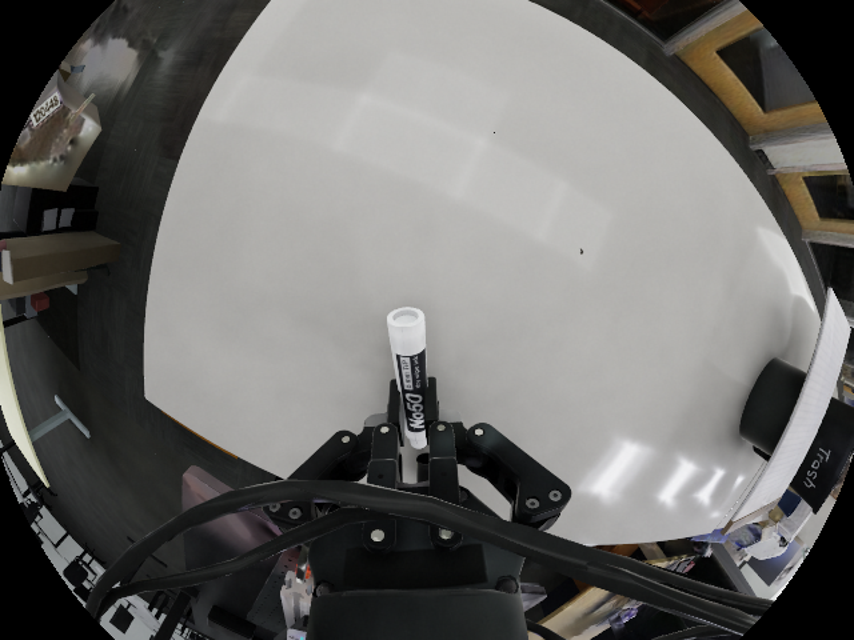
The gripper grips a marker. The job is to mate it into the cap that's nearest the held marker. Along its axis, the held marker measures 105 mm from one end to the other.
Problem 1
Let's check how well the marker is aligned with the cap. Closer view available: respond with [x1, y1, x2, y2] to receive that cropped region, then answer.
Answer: [340, 370, 480, 510]
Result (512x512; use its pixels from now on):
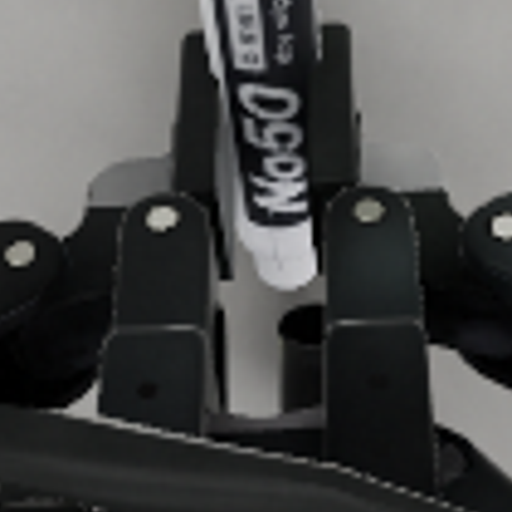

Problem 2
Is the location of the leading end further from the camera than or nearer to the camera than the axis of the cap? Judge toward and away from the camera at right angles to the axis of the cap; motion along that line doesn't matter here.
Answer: nearer

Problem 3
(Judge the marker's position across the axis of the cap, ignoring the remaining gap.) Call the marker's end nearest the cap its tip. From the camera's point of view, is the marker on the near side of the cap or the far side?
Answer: The near side.

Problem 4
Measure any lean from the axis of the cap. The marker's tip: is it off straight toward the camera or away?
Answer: Away, by 19.4°.

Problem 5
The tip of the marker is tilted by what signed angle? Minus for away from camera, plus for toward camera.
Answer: -19.4°
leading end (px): (287, 263)
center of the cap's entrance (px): (315, 324)
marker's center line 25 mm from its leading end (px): (278, 184)
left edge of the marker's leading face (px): (256, 265)
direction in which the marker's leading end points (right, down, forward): [0.05, 0.84, 0.54]
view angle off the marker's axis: 34.7 degrees
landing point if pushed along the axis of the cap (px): (295, 335)
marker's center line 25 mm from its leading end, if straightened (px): (277, 154)
